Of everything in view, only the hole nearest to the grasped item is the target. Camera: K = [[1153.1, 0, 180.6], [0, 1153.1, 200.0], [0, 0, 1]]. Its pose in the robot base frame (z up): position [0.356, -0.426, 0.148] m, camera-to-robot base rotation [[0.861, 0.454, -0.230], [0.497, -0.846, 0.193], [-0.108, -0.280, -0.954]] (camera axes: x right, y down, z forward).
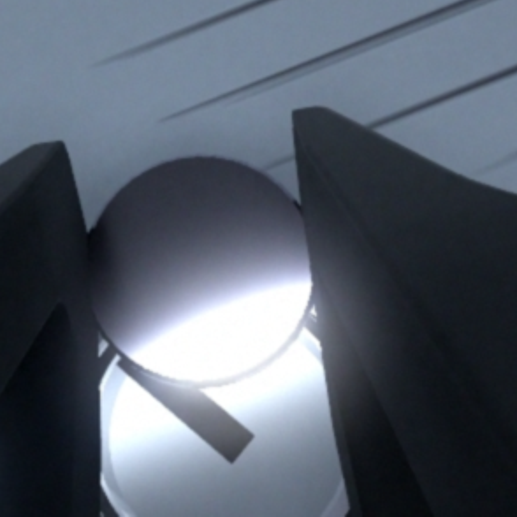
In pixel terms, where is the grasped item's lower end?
(201, 273)
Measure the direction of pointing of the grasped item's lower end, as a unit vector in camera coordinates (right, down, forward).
[0.11, 0.28, 0.95]
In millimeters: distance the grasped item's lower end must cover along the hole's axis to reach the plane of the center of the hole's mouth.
Hard to tell from nearly end-on: roughly 3 to 15 mm. A look from the side would settle it.
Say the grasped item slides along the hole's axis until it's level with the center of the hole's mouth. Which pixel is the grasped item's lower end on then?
(207, 286)
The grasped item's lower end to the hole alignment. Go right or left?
right
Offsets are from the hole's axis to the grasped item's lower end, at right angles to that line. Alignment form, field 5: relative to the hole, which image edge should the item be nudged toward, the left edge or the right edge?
Right edge
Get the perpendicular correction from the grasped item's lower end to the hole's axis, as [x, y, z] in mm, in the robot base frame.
[7.4, -10.4, 0.0]
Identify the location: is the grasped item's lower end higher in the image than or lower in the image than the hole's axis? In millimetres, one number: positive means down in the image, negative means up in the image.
-12.7
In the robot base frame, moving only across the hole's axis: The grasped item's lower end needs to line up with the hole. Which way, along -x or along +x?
+x
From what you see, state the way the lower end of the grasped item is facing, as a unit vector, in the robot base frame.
[0.00, 0.00, -1.00]
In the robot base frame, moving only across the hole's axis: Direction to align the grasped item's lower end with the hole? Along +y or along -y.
-y
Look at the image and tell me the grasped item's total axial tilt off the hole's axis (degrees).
0.1°
